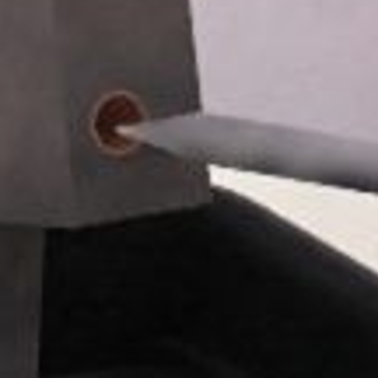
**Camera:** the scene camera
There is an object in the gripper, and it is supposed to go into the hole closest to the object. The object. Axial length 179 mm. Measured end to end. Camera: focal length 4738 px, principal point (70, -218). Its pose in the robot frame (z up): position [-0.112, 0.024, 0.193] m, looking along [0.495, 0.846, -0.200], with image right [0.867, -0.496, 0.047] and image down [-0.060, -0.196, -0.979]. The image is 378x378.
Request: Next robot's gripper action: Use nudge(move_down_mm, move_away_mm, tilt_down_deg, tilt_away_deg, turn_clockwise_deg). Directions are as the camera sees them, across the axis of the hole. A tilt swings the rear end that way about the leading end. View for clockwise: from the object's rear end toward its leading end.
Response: nudge(-0.4, 1.9, -3, 0, 0)
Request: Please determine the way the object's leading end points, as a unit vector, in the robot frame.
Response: [0.02, 0.98, -0.18]
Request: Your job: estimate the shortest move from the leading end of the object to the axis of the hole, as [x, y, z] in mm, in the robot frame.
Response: [1.9, 0.0, 0.1]
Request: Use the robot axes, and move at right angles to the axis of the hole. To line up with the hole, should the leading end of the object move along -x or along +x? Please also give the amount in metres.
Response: 0.0019 m +x
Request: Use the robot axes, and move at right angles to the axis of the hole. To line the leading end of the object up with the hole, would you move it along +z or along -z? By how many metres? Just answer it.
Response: 0.0001 m +z
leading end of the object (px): (139, 127)
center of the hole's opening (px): (119, 122)
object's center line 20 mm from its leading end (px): (242, 144)
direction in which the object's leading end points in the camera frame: [-0.48, -0.02, 0.88]
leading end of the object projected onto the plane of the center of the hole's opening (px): (102, 125)
